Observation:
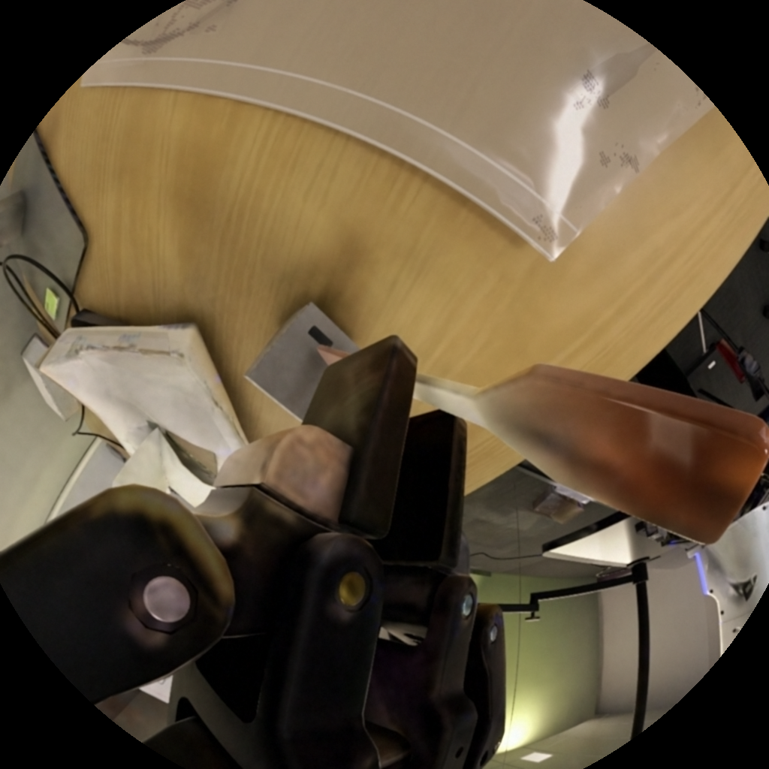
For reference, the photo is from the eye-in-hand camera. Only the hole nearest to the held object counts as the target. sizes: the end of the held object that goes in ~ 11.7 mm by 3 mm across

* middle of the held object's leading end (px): [324, 355]
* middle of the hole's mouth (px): [320, 337]
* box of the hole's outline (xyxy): [307, 324, 334, 351]
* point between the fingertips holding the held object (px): [402, 395]
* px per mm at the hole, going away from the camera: 1.8
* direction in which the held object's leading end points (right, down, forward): [-0.45, -0.18, 0.88]
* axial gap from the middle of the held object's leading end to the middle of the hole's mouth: 0.81 cm
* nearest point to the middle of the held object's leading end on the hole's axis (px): [326, 336]
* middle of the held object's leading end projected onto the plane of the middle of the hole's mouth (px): [319, 356]

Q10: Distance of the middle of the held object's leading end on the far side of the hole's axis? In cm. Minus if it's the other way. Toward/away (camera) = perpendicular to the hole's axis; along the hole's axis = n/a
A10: -0.29

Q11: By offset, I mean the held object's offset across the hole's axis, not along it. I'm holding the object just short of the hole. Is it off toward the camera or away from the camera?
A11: It's off toward the camera.

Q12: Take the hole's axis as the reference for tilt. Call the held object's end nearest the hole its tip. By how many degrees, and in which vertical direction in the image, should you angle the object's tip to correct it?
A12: 6.6° down

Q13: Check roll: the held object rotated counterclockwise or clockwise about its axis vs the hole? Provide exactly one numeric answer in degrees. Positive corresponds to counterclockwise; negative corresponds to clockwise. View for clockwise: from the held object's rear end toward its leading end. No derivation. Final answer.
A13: -11.5

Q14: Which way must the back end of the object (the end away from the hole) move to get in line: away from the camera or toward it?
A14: Away from the camera

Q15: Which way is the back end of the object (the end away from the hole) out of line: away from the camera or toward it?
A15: Toward it

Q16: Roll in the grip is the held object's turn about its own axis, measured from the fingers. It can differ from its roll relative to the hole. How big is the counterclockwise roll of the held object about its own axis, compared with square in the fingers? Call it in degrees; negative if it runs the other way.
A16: -10.2
